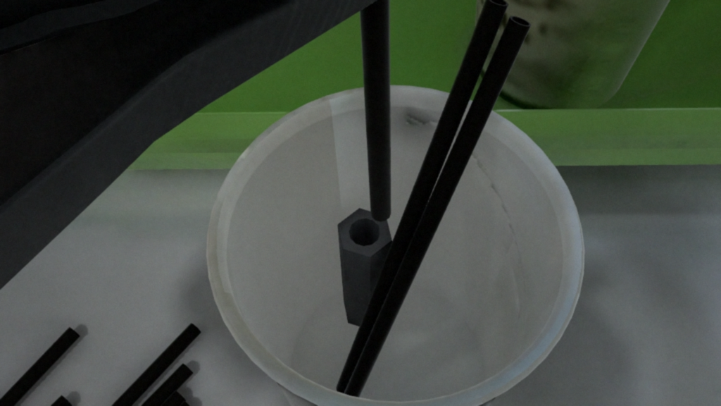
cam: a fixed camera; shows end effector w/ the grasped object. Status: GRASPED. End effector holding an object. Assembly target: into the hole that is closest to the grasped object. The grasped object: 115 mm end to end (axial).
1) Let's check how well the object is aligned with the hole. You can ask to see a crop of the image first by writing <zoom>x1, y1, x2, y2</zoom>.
<zoom>210, 100, 450, 340</zoom>
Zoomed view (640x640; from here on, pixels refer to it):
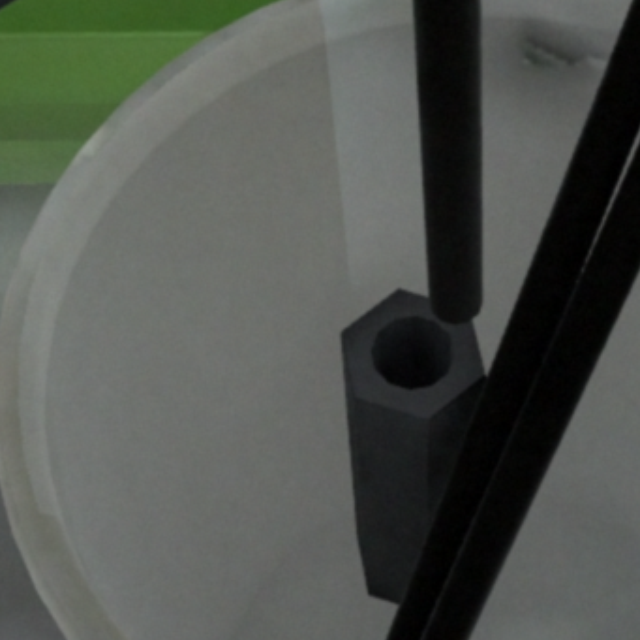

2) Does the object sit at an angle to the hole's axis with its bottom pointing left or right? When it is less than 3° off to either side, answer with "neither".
neither

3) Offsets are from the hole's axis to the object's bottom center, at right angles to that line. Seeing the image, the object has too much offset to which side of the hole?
The right

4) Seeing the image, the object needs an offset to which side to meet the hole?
The left

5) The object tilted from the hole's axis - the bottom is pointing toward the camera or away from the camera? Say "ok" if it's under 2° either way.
ok

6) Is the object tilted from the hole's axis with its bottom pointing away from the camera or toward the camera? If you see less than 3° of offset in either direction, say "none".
none

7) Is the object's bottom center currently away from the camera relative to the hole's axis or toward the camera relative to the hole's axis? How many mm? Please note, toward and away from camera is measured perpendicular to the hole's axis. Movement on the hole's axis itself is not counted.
Toward, 6.9 mm
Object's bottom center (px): (455, 300)
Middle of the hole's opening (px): (412, 352)
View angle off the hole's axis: 29°
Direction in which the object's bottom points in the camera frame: [0.04, 0.51, 0.86]
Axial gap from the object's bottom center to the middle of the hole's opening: 21.1 mm
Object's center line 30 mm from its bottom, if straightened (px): (461, 69)
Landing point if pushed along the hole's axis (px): (453, 421)
